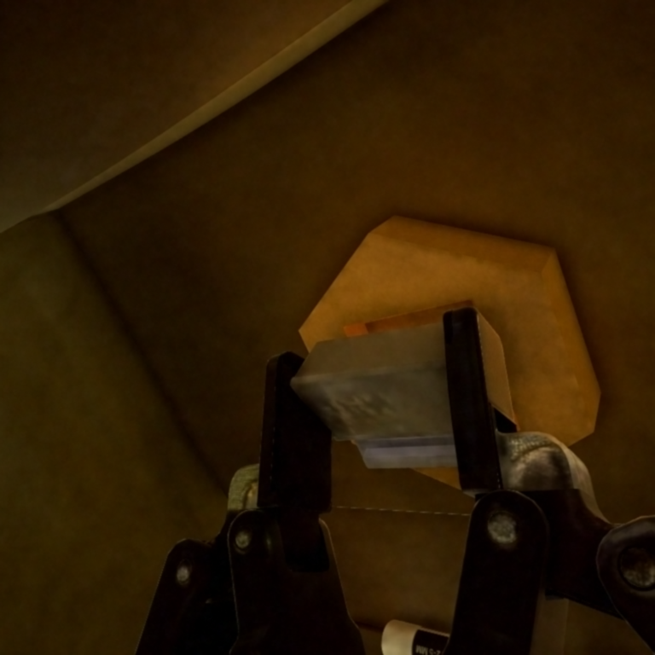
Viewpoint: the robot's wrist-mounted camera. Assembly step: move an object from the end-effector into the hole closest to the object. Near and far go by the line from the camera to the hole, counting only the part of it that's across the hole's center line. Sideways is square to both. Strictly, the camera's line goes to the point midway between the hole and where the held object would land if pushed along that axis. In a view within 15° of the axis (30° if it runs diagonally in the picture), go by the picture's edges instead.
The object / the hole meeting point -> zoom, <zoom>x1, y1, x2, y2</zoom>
<zoom>250, 150, 590, 490</zoom>
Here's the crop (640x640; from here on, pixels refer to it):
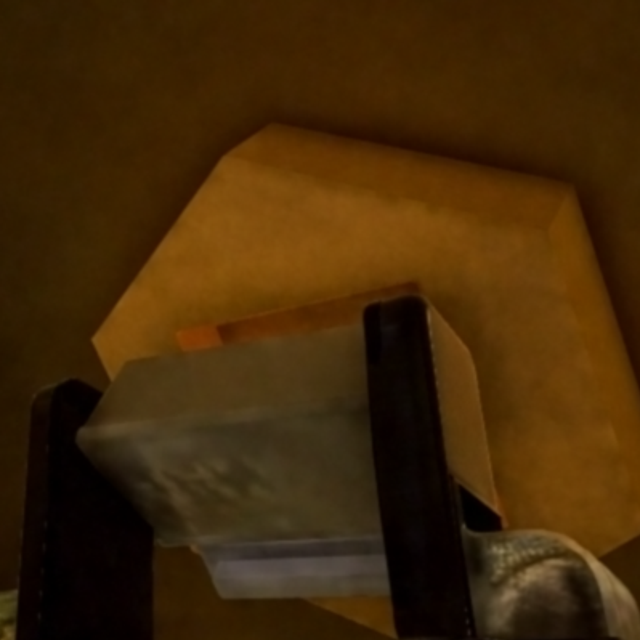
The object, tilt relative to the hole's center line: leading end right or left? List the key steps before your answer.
Leading end at x=303, y=456
10 mm back along its center line: x=288, y=502
If it were straight, that would be at x=275, y=494
The difference has a component of 14.3 px right
At about 7.38 px/mm, that's 14.3 / 7.38 = 1.9 mm
Its rear end leans asin(1.9 / 10) = 11° that way, so its leading end points left
Answer: left
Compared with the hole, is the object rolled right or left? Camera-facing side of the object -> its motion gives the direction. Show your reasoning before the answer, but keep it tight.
Across its leading end, its midline runs from x=173, y=468 to x=452, y=442
Matched to the hole, that would run from x=180, y=480 to x=447, y=428
So it's rolled about 6° right
Answer: right
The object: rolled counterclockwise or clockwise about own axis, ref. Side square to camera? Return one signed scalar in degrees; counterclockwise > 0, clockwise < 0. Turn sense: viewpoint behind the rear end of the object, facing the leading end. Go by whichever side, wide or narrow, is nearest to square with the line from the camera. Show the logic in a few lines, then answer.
Across its leading end, its midline runs from x=173, y=468 to x=452, y=442
Square to the camera, that would run from x=165, y=409 to x=449, y=505
So it's rolled about 31° counterclockwise
Answer: 31
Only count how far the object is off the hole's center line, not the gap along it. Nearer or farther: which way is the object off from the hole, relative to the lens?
Nearer
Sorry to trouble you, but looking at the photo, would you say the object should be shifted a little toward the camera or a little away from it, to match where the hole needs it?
away
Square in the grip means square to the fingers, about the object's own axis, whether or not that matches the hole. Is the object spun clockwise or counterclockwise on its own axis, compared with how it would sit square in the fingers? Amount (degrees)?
clockwise, 6°
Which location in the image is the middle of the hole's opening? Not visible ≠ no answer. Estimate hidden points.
x=333, y=424
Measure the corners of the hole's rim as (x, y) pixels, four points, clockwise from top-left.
x=174, y=332, x=416, y=277, x=509, y=527, x=268, y=540
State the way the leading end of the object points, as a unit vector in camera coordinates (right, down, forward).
[0.33, -0.53, 0.78]
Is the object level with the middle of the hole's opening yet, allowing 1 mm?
no
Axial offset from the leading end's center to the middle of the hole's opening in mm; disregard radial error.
16.8 mm
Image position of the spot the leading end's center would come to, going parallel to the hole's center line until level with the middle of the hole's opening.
x=343, y=399
